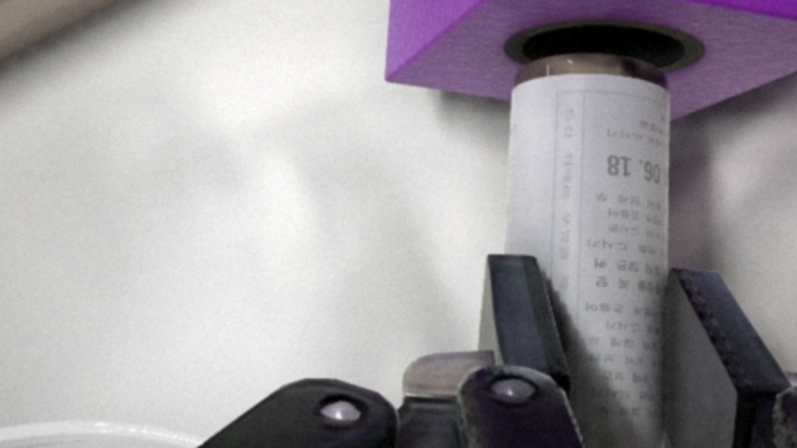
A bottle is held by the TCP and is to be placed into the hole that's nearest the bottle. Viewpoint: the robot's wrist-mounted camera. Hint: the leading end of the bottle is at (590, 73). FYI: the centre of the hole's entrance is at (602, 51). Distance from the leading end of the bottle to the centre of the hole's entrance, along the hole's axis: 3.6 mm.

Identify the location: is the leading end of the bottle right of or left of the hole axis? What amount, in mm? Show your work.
Leading end at (590, 73), hole at (602, 51)
Gap along the axis ≈ 3.6 mm
Pushed straight in, it lands at (591, 50)
Its miss has a component of 11.5 px left
Scale that way ≈ 6.51 px/mm
Offset = 11.5 / 6.51 = 1.8 mm
Final answer: 1.8 mm left
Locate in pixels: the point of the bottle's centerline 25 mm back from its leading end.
(586, 232)
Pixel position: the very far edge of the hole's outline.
(601, 73)
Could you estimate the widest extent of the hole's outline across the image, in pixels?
165
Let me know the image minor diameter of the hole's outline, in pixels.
49
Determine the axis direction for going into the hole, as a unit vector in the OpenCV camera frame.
[0.07, -0.97, 0.21]
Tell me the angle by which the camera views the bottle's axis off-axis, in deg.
73
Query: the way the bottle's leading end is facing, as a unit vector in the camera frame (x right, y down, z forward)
[0.06, -0.97, 0.23]
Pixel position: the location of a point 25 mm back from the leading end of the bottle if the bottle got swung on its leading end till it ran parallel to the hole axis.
(585, 233)
